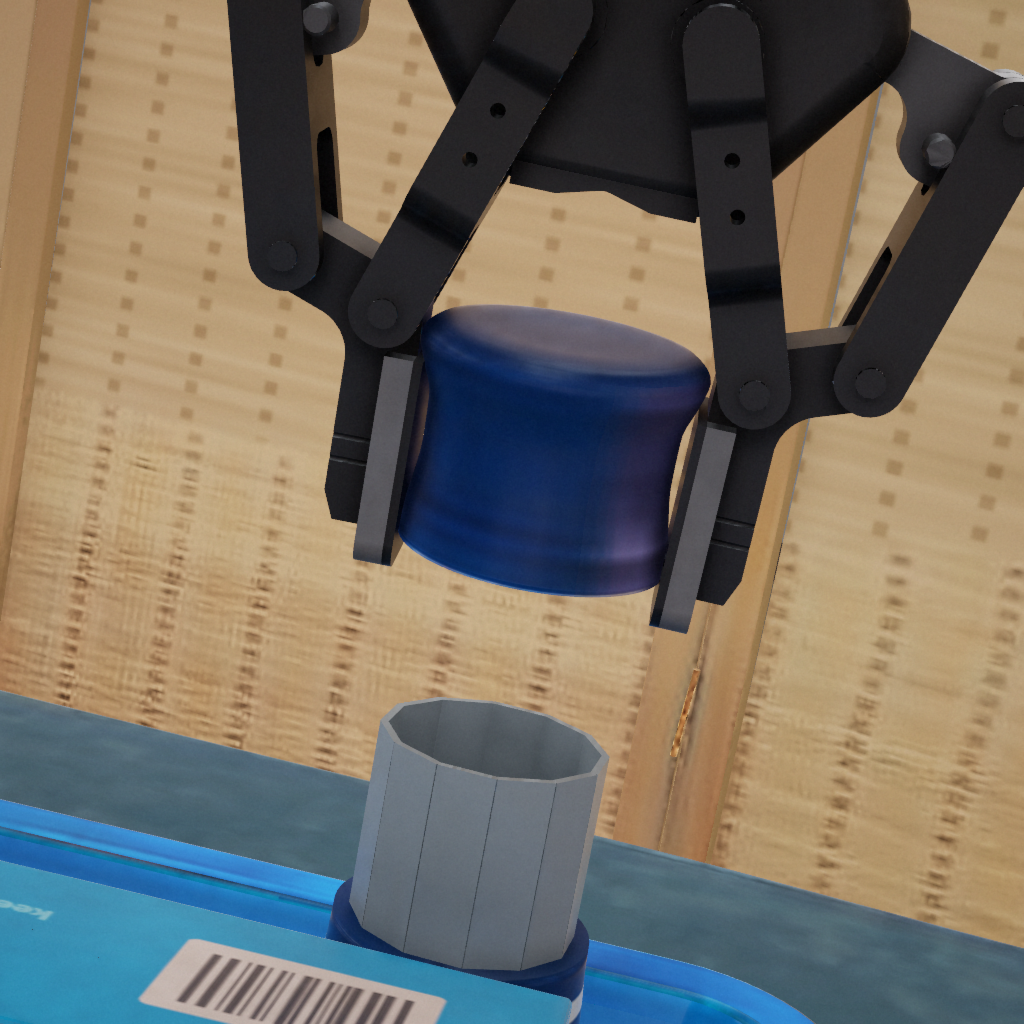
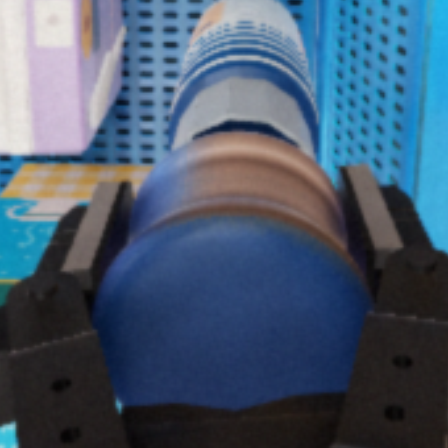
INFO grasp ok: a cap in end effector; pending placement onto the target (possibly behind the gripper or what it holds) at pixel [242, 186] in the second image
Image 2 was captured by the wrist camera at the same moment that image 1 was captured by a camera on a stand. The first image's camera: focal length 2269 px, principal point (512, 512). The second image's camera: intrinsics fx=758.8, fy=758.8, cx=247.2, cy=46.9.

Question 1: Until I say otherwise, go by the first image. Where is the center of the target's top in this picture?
(496, 738)
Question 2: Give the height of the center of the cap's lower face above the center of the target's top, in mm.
33.7 mm
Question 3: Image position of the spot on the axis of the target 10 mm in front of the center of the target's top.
(506, 684)
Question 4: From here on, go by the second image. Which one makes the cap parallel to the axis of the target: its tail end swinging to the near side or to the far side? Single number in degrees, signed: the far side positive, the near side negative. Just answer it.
-3
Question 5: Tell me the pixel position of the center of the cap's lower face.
(237, 230)
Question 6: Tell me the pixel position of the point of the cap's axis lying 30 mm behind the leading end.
(234, 317)
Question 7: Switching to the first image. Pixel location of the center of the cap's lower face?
(531, 548)
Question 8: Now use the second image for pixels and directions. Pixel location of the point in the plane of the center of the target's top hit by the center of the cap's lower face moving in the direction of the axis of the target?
(240, 169)
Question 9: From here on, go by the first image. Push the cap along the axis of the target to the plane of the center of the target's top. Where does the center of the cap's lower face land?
(497, 729)
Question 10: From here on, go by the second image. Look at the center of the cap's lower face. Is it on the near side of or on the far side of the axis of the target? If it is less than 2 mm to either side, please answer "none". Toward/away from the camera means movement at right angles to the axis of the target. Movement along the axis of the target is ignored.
Near side
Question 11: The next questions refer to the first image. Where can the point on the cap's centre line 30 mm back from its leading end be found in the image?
(561, 383)
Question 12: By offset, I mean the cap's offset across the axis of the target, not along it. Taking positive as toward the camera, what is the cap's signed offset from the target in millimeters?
-4.8 mm
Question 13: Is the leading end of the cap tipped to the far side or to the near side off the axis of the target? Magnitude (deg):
Far side, 3°
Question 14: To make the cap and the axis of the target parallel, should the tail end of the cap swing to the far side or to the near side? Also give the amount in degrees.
Far side, 3°
